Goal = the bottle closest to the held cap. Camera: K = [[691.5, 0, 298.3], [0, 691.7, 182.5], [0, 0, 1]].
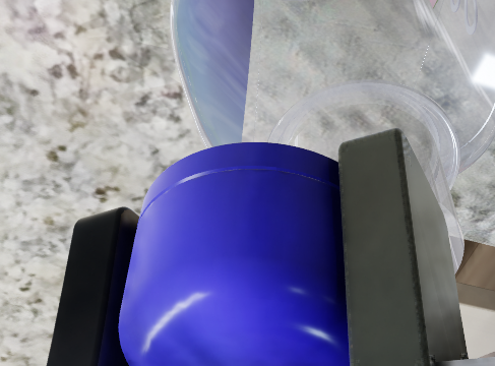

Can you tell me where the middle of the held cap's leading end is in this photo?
(264, 228)
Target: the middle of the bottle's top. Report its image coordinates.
(374, 256)
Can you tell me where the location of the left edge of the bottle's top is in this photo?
(284, 260)
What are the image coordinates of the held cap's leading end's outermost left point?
(145, 229)
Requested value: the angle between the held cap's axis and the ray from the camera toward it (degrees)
51°
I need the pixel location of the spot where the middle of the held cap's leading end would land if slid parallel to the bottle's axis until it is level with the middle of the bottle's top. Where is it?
(265, 202)
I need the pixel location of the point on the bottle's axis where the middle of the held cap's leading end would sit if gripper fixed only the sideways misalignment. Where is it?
(377, 282)
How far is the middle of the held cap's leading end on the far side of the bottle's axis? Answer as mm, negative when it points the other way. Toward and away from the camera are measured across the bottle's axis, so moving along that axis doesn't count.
-10.7
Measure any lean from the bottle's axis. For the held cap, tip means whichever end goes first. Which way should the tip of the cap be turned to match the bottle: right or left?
Left
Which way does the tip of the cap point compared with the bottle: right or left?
Right
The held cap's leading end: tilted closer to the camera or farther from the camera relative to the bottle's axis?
Closer
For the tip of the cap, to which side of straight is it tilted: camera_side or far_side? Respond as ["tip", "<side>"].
["tip", "camera_side"]
